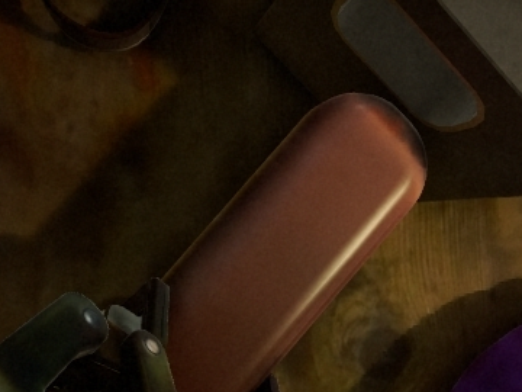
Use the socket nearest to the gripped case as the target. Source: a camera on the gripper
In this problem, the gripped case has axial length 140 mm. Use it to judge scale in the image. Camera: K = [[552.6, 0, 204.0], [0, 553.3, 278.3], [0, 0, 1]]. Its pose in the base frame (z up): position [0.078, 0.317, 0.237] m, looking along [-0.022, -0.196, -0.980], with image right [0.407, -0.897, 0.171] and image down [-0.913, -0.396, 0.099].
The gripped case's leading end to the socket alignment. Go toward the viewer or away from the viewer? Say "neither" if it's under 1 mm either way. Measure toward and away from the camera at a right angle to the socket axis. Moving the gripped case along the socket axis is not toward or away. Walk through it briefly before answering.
Leading end at (394, 119), socket at (404, 64)
Gap along the axis ≈ 3.7 mm
Pushed straight in, it lands at (401, 111)
Its miss has a component of 38.4 px away from the viewer
Scale that way ≈ 1.55 px/mm
Offset = 38.4 / 1.55 = 24.8 mm
Final answer: toward

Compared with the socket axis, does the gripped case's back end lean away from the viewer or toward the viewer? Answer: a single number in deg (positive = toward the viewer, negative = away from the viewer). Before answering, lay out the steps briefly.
Leading end at (394, 119)
50 mm back along its center line: (305, 221)
If it were straight, that would be at (305, 221)
The difference has a component of 0.4 px toward the viewer
At about 0.66 px/mm, that's 0.4 / 0.66 = 0.6 mm
Its back end leans asin(0.6 / 50) = 1° that way, so its leading end points away from the viewer
Final answer: +1

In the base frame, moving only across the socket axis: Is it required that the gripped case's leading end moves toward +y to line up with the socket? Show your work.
Move to the right ≈ -9.6 mm, along [-0.29, -0.93, 0.24]
Move away from the viewer ≈ -24.8 mm, along [-0.07, -0.23, -0.97]
y: -9.6 × -0.93 + -24.8 × -0.23 = 14.6 mm
Final answer: yes

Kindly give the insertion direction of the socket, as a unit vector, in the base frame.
[0.95, -0.30, 0.00]

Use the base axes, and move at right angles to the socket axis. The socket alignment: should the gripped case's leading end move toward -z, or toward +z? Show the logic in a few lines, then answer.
Move to the right ≈ -9.6 mm, along [-0.29, -0.93, 0.24]
Move away from the viewer ≈ -24.8 mm, along [-0.07, -0.23, -0.97]
z: -9.6 × 0.24 + -24.8 × -0.97 = 21.8 mm
Final answer: +z

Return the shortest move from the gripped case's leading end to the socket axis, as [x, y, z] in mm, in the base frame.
[4.6, 14.6, 21.8]

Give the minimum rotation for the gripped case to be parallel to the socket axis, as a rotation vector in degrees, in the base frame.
[0, -1, 0]
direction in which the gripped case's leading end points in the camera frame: [0.66, -0.75, 0.05]
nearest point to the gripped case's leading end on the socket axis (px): (397, 72)
